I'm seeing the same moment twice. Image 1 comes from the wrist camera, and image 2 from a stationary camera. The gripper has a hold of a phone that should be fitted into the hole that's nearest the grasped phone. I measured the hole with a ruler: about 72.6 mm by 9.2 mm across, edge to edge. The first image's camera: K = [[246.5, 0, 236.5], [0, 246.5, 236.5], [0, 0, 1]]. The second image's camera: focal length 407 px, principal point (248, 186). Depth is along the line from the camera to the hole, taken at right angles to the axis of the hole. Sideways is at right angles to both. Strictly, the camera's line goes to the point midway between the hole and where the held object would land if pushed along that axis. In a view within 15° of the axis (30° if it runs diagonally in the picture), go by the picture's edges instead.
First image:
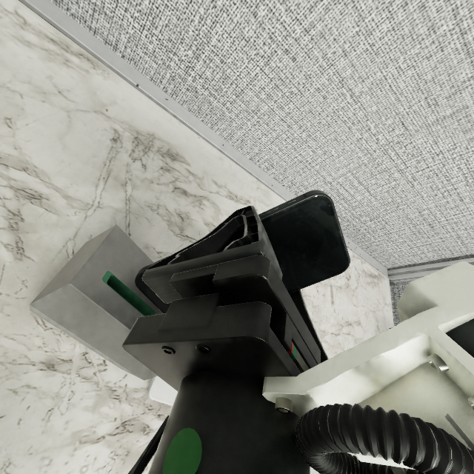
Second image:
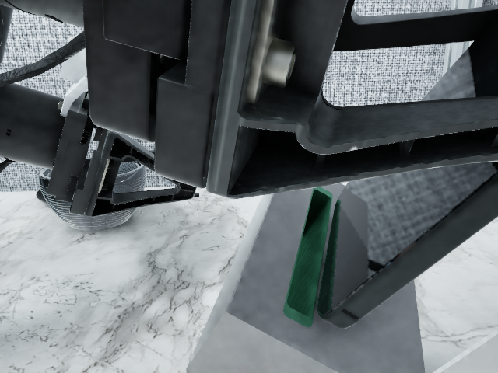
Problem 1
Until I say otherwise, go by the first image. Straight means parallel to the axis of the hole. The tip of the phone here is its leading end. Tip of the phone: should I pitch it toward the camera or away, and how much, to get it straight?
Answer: Away, 5.1°
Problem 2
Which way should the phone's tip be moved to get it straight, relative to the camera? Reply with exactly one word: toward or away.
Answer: away
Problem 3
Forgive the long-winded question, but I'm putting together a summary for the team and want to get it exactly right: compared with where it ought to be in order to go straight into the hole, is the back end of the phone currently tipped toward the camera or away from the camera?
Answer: Away
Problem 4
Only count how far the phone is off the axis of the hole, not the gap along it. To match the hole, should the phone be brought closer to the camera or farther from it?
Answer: Closer
